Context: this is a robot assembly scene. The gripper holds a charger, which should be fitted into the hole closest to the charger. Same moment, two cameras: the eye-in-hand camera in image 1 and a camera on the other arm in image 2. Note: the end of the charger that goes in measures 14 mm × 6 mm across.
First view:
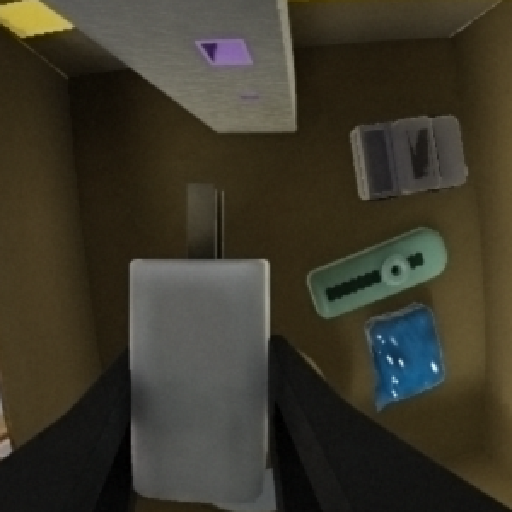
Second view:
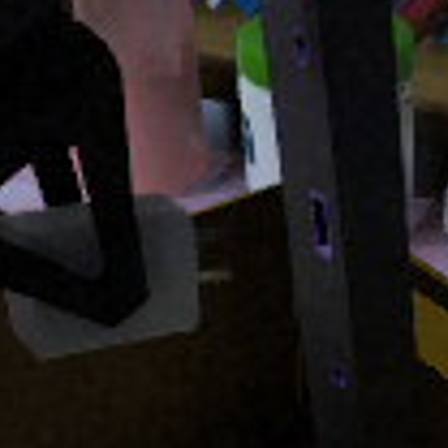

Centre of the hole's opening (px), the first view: (225, 53)
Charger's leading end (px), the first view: (205, 187)
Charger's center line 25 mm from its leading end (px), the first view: (206, 301)
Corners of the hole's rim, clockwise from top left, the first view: (199, 43), (239, 41), (248, 62), (213, 63)
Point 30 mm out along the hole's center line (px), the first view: (224, 189)
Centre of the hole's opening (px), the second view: (320, 225)
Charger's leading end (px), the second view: (228, 252)
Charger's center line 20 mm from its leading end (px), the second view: (166, 263)
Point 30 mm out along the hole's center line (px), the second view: (231, 251)
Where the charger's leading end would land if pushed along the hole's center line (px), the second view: (314, 227)
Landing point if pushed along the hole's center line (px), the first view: (207, 56)
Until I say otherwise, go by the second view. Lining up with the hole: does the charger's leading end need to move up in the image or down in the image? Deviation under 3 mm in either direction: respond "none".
none
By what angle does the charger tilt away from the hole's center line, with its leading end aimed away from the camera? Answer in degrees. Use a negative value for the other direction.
+4.8
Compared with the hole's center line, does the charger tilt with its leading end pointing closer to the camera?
No
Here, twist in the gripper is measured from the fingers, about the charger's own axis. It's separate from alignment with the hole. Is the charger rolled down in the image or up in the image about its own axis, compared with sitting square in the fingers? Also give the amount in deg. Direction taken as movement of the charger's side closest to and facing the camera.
8.6° up
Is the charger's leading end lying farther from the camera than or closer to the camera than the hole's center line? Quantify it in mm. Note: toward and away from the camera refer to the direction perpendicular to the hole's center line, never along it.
5 mm farther
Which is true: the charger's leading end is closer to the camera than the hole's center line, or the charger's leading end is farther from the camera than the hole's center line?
Farther
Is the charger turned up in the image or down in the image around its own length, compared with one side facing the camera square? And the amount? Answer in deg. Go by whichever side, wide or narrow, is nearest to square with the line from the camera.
Hard to tell from this view: somewhere between 3.0° up and 38.0° down. A closer look or another angle would help.
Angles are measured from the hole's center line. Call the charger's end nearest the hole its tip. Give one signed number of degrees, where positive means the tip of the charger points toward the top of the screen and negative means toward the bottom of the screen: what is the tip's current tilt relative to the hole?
-5.6
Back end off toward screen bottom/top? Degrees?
Toward screen top, 5.6°
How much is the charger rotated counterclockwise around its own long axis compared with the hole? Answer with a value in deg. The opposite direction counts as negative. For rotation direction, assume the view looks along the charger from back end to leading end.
-2.3
